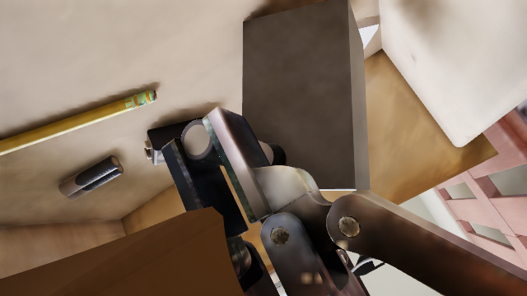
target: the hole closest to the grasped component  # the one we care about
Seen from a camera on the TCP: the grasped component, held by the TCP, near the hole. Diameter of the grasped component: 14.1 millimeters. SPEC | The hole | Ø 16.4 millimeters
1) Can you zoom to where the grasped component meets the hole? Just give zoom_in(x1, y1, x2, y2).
zoom_in(170, 100, 310, 240)
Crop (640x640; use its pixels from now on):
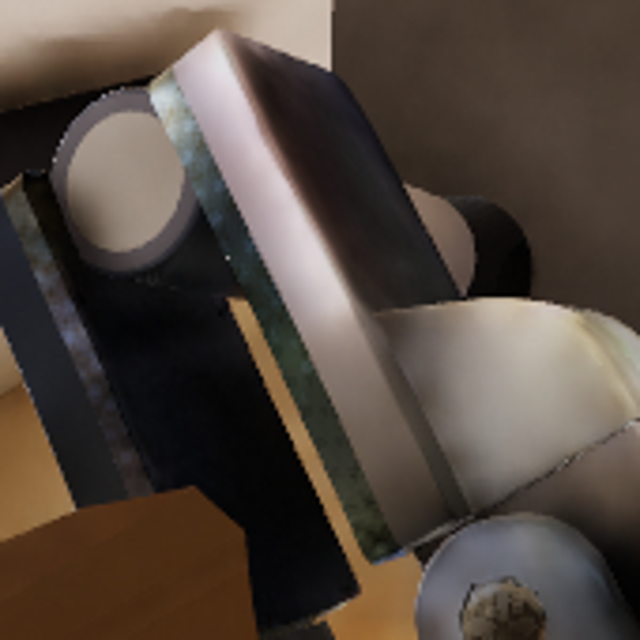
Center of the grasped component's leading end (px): x=418, y=262
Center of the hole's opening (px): x=458, y=273
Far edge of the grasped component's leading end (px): x=360, y=248
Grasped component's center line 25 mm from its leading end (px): x=298, y=229
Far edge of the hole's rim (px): x=389, y=257
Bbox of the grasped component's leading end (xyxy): [358, 196, 480, 329]
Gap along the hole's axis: 2 mm
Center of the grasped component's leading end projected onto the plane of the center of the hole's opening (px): x=428, y=264
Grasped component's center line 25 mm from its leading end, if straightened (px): x=299, y=234
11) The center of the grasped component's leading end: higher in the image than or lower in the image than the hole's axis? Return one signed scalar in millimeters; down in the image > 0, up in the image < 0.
0
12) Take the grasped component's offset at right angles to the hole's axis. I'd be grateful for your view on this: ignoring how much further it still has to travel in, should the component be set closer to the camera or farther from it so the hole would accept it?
closer
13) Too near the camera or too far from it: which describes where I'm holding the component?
Too far from it.
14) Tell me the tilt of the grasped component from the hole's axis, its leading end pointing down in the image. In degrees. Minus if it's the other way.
1.0
